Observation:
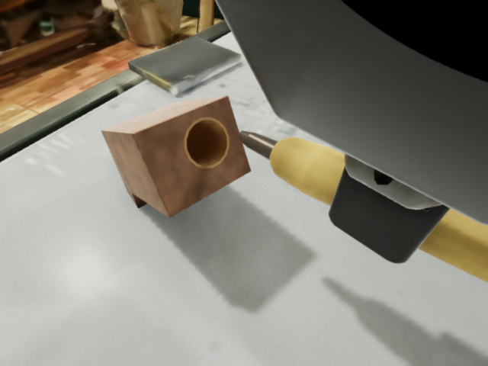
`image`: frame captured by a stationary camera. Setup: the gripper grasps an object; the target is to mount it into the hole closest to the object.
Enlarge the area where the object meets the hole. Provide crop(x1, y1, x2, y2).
crop(140, 30, 350, 240)
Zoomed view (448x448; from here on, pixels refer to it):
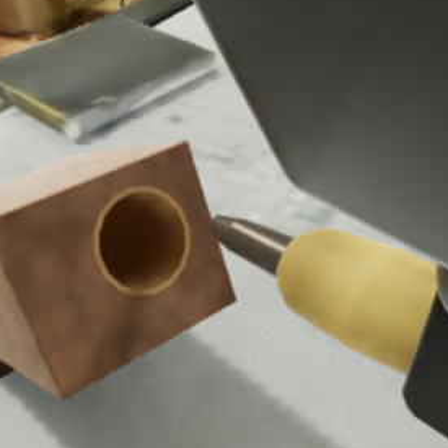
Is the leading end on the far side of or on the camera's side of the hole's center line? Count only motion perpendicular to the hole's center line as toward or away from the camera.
Far side
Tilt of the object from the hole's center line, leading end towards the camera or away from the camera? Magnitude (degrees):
Towards, 17.5°
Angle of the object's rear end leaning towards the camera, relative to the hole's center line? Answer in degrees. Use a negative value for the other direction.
-17.5
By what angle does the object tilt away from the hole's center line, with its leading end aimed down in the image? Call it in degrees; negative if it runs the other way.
-16.6
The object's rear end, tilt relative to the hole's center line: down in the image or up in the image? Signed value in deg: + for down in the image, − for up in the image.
16.6
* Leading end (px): (214, 224)
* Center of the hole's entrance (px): (144, 241)
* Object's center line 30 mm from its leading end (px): (367, 295)
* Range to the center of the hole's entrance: 11.4 cm
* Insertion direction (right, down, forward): [-0.58, -0.16, 0.80]
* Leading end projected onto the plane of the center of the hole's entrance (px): (184, 222)
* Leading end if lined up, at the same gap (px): (173, 245)
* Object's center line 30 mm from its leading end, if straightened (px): (345, 232)
